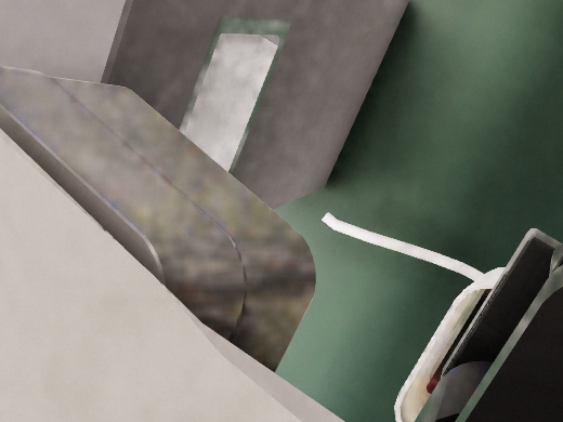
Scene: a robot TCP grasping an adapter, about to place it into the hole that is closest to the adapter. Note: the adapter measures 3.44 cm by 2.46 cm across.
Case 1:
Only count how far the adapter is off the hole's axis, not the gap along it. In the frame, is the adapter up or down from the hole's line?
It's down from the line in the frame.
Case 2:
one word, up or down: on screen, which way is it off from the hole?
down
